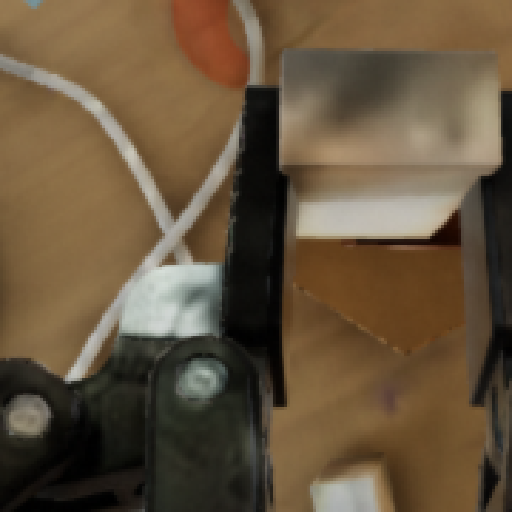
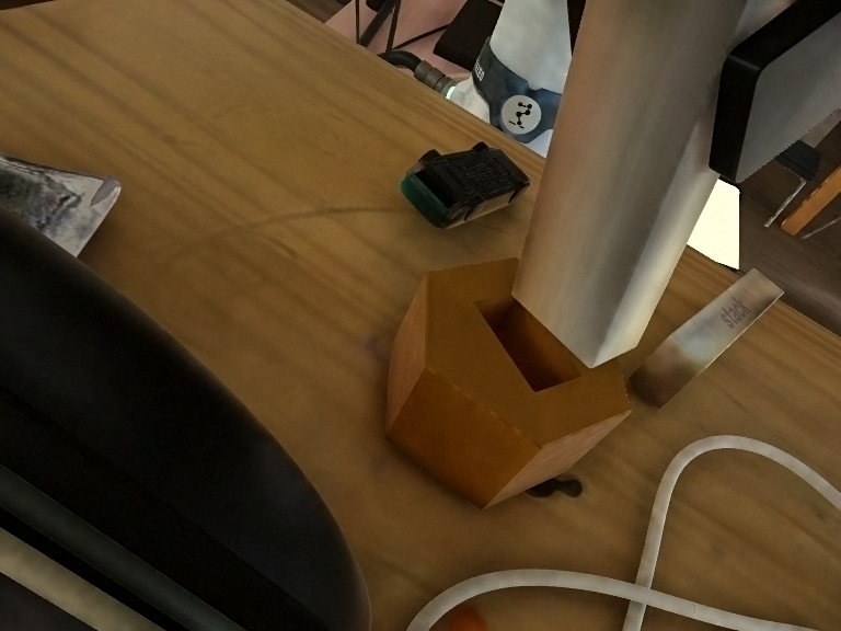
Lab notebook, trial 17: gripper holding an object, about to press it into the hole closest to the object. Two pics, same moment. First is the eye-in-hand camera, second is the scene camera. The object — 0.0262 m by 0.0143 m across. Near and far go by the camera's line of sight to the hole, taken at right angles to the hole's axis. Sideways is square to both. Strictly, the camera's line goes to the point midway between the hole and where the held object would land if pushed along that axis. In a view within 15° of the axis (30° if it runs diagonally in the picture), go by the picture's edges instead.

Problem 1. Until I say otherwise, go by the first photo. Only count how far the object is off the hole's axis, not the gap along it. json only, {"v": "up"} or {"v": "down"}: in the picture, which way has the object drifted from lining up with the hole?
{"v": "up"}

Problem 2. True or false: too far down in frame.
False

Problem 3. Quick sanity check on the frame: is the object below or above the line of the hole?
Above

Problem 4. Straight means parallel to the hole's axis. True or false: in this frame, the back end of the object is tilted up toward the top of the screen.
True

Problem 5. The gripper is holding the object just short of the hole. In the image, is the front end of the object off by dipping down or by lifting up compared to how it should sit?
down

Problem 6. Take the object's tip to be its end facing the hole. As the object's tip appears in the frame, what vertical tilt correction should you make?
Tip tilted up

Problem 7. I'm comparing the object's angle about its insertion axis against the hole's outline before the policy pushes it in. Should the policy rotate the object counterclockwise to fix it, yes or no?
No.

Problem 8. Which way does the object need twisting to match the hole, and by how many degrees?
Clockwise, 2°

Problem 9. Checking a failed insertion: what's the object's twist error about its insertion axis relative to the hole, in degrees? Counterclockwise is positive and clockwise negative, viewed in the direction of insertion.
2°

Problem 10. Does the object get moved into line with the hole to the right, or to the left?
right

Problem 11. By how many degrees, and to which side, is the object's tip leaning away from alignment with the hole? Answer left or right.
12 degrees, left
